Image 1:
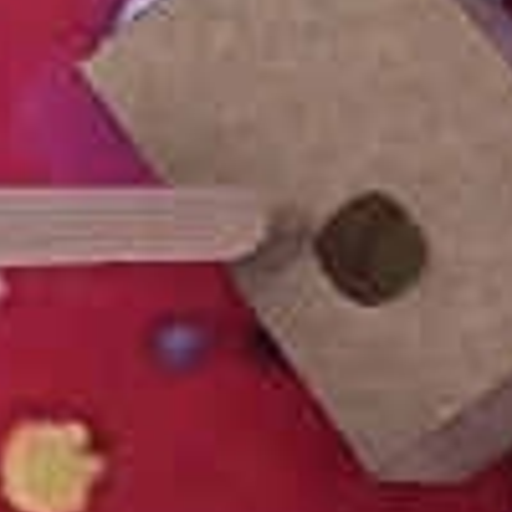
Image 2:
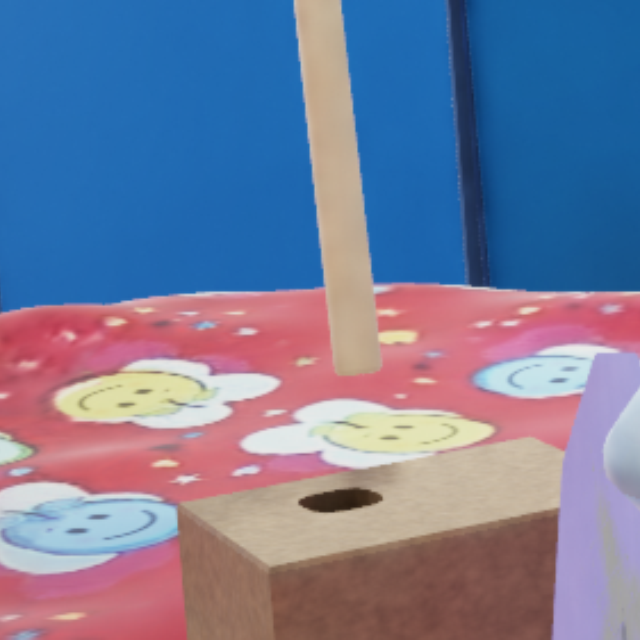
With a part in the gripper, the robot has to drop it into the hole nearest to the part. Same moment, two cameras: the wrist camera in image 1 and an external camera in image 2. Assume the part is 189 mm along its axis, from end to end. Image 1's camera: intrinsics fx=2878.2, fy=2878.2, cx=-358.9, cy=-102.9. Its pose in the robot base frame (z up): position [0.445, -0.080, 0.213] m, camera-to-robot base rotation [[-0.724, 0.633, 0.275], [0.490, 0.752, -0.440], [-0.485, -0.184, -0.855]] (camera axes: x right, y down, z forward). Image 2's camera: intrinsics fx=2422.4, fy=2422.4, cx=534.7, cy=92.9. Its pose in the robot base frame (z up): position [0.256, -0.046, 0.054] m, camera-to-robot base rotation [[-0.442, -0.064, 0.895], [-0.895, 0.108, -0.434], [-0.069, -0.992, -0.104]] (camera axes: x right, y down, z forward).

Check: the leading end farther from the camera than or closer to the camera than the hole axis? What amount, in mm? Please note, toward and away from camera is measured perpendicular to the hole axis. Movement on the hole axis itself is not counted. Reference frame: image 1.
farther, 6.8 mm

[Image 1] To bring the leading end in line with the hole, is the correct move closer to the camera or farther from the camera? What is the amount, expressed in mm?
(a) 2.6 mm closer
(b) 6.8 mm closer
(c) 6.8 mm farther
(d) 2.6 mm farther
b

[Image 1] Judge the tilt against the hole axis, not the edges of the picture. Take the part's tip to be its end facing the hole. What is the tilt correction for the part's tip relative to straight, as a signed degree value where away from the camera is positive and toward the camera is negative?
+10°

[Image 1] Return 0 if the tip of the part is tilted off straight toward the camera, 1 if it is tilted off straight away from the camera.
0

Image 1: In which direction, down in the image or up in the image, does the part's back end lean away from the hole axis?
down

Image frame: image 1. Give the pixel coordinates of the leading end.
(241, 223)

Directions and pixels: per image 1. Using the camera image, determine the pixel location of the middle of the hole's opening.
(370, 249)

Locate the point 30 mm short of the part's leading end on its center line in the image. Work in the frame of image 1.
(21, 225)

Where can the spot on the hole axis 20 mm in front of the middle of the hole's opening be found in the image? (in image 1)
(296, 227)

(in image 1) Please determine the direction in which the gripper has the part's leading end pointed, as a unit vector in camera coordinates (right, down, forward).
[0.65, 0.08, 0.75]

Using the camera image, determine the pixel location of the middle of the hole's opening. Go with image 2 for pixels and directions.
(340, 500)

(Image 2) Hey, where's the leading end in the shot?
(358, 374)

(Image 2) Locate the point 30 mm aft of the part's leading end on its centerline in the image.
(327, 89)

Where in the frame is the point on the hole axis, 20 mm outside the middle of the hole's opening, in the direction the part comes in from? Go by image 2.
(325, 306)

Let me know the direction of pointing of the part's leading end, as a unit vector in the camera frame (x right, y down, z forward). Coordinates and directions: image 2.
[0.12, 0.99, -0.11]

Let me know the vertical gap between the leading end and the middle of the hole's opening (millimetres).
11.4 mm

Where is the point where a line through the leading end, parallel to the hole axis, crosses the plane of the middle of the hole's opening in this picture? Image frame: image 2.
(367, 481)

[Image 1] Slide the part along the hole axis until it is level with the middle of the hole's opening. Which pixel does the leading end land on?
(285, 235)
